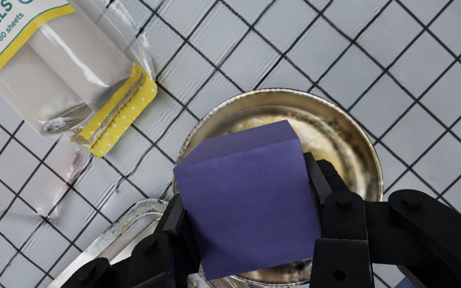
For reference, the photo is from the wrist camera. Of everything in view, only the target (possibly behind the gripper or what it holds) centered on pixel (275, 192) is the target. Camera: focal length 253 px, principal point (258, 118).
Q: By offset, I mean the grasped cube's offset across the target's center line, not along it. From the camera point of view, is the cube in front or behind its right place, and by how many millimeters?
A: In front, 19 mm
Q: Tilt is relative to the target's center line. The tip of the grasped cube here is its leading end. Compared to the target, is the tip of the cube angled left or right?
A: Left.
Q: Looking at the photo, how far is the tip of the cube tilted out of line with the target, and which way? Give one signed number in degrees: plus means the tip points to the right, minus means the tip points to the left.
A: -3.5°
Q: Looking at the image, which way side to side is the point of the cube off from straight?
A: Left
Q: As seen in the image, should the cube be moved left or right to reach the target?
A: Right
